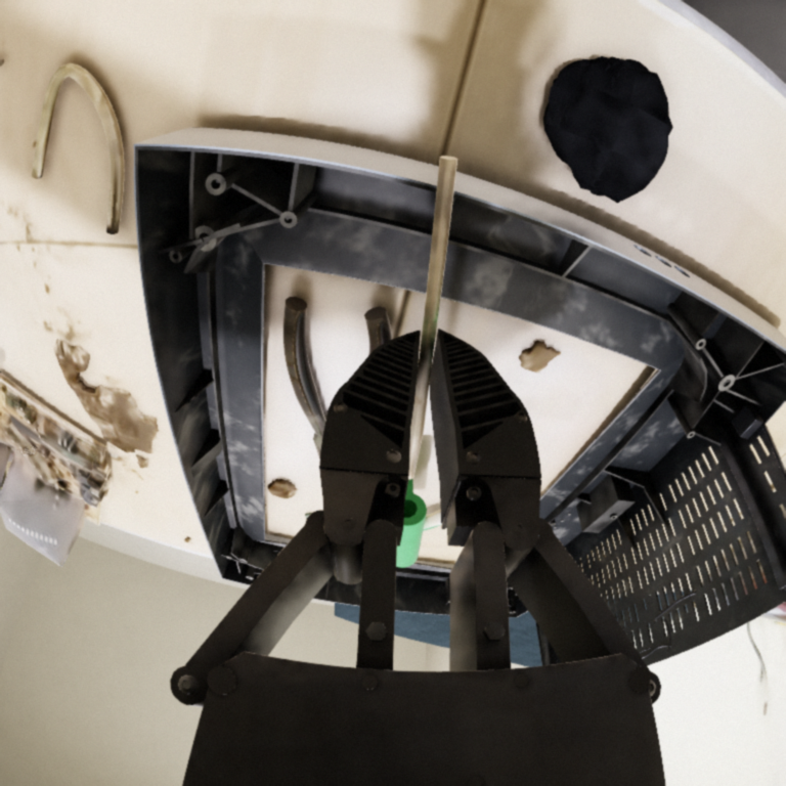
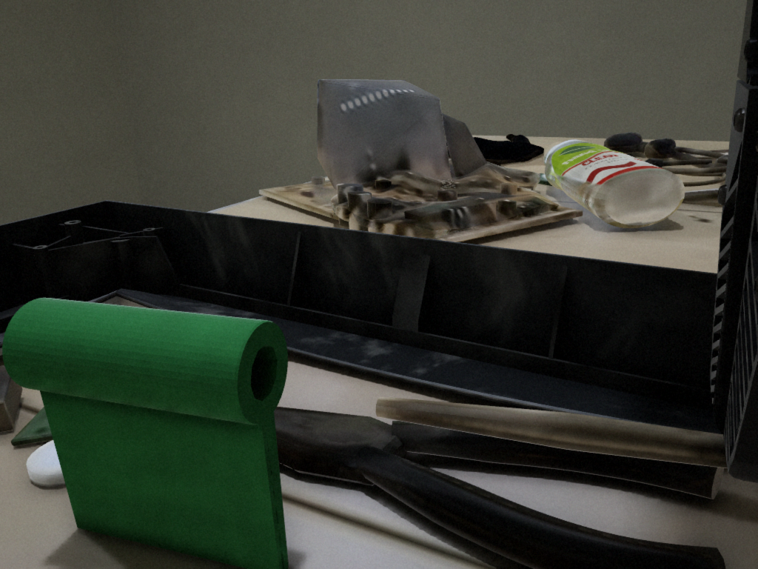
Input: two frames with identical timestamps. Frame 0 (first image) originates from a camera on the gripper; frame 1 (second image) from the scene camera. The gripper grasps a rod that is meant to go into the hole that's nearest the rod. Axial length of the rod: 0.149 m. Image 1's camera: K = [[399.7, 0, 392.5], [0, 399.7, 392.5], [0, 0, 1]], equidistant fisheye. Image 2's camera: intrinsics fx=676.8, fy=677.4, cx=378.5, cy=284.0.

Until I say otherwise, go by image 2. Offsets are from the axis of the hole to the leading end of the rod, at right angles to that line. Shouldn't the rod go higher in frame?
Yes

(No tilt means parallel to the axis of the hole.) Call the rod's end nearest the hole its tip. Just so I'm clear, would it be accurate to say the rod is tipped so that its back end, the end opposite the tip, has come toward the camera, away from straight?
Yes

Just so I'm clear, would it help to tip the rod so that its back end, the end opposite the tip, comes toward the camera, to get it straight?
No

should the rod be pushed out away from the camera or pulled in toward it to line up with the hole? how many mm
pulled in toward the camera, 1.9 mm
